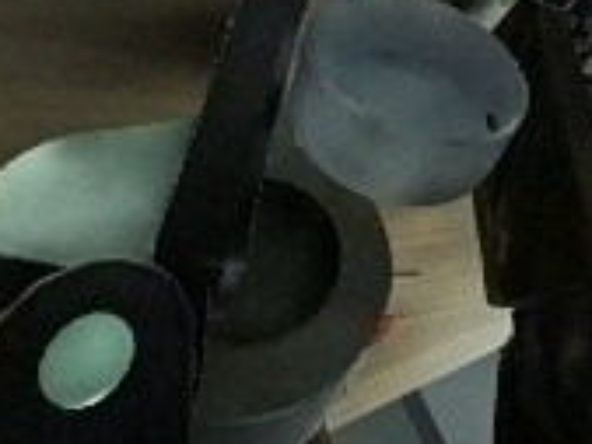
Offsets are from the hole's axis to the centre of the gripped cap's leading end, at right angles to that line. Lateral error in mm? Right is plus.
12.8 mm
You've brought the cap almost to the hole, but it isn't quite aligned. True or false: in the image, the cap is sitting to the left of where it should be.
False
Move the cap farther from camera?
No
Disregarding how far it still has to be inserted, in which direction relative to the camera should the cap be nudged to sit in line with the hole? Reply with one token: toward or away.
toward
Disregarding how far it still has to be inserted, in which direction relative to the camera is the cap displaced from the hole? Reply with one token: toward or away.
away
